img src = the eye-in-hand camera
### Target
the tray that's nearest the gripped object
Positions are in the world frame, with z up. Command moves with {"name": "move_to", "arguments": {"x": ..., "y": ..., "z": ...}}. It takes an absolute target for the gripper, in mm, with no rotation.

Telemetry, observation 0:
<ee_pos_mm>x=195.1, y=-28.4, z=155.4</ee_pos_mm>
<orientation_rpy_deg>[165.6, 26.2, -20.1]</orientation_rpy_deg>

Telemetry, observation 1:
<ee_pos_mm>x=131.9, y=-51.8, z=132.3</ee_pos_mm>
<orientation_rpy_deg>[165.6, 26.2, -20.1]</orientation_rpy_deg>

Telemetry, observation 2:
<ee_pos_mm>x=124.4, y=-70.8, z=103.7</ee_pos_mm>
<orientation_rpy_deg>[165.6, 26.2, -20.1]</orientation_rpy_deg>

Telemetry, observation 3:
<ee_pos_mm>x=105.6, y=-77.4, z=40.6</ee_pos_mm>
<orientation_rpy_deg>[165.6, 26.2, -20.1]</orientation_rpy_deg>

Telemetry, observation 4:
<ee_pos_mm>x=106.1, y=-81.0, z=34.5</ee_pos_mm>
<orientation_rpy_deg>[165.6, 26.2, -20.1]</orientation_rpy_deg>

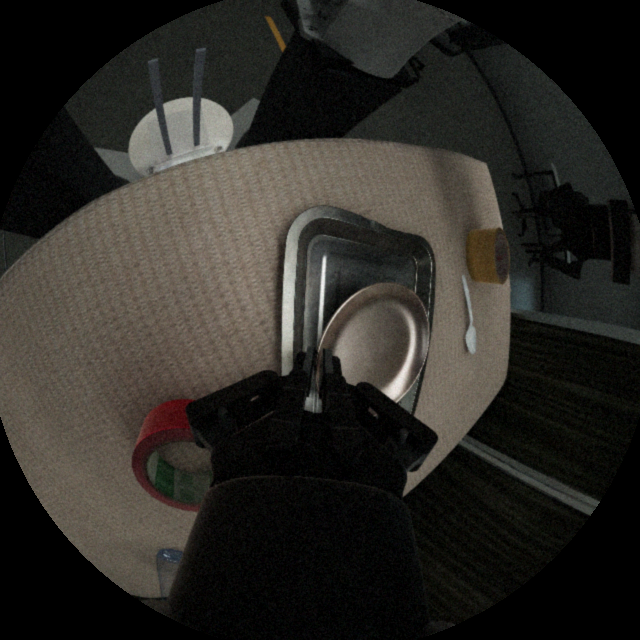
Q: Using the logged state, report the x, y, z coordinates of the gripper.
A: x=106.1, y=-81.0, z=34.5
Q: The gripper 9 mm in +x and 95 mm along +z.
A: {"name": "move_to", "arguments": {"x": 115.1, "y": -81.0, "z": 129.5}}
